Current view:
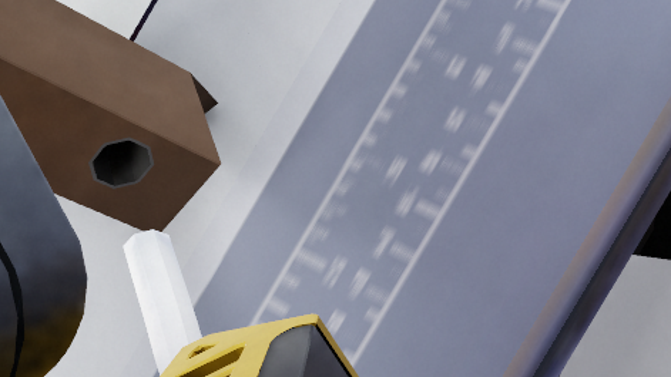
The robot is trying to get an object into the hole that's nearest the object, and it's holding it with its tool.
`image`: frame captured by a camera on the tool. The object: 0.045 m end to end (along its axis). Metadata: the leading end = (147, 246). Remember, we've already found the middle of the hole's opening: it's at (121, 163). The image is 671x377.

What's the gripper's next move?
Tilt the object's rear end 6 deg nearer to the camera, pivoting on its leading end. Shift the object 1 mm to the left and 5 mm further from the camera. Then slide it straight in.
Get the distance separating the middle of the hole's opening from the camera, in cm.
19.5 cm
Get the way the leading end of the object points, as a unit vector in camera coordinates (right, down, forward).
[-0.20, -0.78, 0.60]
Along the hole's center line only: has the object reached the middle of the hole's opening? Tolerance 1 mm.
No
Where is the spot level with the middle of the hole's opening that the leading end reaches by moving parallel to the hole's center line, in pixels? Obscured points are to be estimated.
(122, 141)
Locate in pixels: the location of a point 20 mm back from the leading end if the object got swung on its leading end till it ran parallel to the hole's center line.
(168, 333)
